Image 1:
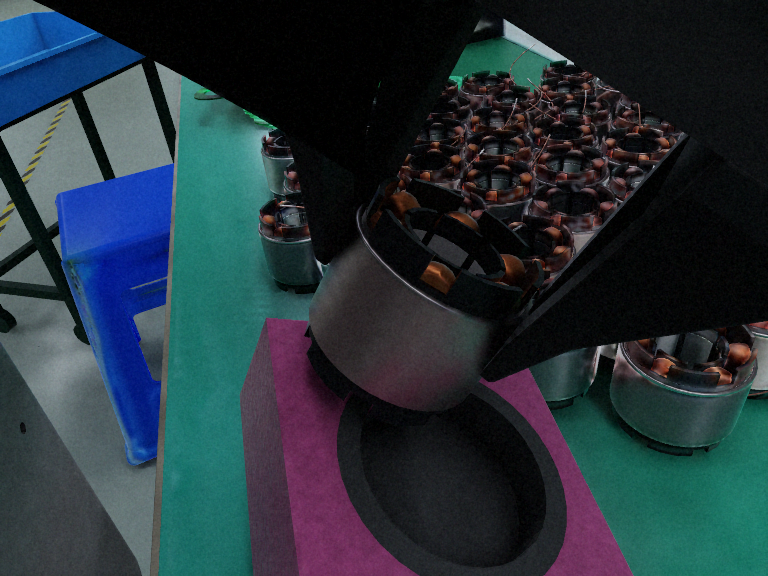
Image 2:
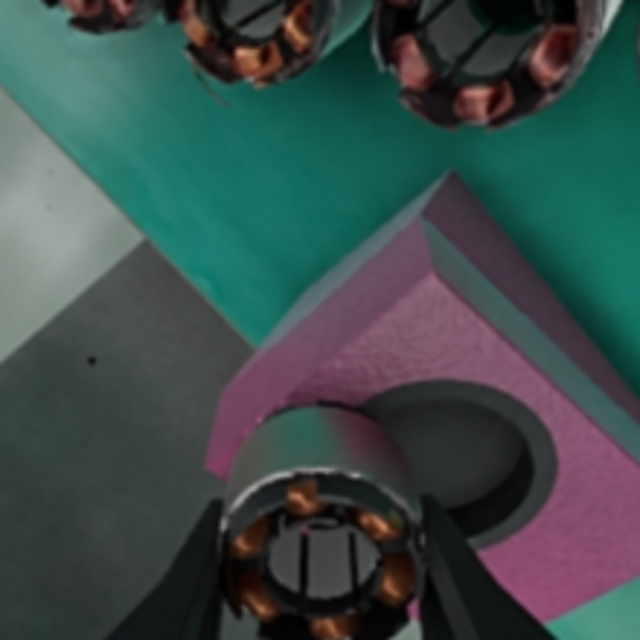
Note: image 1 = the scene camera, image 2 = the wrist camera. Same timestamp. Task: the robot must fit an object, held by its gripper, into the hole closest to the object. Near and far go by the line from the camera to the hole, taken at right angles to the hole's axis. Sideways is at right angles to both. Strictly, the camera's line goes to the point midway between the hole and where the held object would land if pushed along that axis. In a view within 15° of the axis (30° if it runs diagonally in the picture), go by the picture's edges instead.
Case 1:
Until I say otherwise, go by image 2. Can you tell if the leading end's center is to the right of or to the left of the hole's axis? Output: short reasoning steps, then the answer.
Leading end at [320, 472], hole at [435, 476]
Gap along the axis ≈ 6.7 mm
Pushed straight in, it lands at [321, 455]
Its miss has a component of 112.4 px to the left
Scale that way ≈ 3.94 px/mm
Offset = 112.4 / 3.94 = 28.5 mm
Final answer: Left
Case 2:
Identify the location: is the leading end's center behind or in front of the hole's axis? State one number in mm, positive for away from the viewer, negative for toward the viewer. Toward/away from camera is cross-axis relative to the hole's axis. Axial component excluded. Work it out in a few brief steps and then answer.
Image 2: leading end at [320, 472], hole at [435, 476]
Image 1: leading end at [380, 360], hole at [455, 463]
Let g be the gap along the axis, d the offset away from image 2's camera, and s the offset to the right in image 2
s ≈ -28.5 mm
In image 2 it looks -4.4 mm out along the axis: 0.66 g + 0.75 d + 0.08 s = -4.4
In image 1 it looks 6.3 mm out along the axis: 0.67 g - 0.73 d + 0.15 s = 6.3
Solving: g = 6.5 mm, d = -8.5 mm
Final answer: -8.5
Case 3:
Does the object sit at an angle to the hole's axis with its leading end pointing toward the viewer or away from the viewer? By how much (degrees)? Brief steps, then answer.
If it were straight, the object would be seen about 40° from end-on
It's seen about 31° from end-on
Its tail end leans 40 - 31 = 9° toward the viewer, so its leading end points away from the viewer
Final answer: Away, 9°
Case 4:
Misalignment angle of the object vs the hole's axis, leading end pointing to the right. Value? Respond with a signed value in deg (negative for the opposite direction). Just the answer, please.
-2
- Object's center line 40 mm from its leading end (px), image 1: [461, 233]
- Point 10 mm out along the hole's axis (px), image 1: [474, 440]
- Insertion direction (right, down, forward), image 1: [-0.36, 0.71, 0.61]
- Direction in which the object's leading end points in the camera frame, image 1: [-0.44, 0.75, 0.49]
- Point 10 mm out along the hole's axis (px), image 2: [439, 502]
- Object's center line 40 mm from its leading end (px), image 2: [320, 577]
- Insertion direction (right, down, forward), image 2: [0.11, -0.54, 0.84]
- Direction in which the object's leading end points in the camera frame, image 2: [0.10, -0.40, 0.91]
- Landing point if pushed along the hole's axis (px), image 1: [371, 377]
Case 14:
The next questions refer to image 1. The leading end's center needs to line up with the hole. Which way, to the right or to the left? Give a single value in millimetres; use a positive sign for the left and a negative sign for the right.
-29.0
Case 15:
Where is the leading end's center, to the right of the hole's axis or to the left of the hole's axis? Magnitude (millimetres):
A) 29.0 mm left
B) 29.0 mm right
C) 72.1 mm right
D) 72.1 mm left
A
